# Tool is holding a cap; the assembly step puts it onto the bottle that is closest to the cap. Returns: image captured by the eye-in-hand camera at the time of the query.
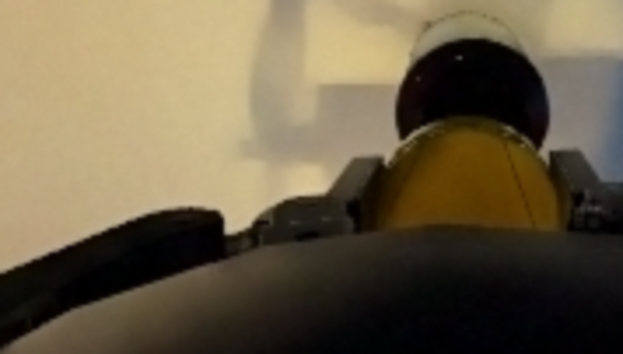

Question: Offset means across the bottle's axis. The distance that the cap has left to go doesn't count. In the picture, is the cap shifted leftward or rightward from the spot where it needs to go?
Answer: It's shifted leftward.
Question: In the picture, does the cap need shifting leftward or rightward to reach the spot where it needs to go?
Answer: It needs shifting rightward.
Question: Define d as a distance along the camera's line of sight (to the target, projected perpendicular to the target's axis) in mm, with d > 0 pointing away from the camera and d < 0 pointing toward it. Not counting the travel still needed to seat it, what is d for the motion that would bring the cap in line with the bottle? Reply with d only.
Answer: -3.3
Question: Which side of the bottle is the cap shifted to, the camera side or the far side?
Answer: The far side, 3.3 mm.
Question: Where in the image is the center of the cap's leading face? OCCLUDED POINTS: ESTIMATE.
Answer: [466, 200]
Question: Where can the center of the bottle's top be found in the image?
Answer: [476, 139]
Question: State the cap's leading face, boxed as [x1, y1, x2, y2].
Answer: [379, 115, 551, 281]
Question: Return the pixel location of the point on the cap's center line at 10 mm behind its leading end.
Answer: [467, 214]
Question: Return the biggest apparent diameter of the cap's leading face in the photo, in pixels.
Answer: 173
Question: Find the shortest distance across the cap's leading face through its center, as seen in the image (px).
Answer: 166
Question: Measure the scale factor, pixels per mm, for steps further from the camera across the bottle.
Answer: 3.4
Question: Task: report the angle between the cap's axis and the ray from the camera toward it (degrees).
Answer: 16.9
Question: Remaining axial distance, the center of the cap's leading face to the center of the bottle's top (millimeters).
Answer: Hard to tell at this size: about 19 to 39 mm. A closer look would help.
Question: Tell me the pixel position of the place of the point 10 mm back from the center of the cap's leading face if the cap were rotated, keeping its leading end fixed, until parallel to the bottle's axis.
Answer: [467, 217]
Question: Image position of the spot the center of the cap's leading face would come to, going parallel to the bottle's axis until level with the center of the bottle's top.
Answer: [463, 152]
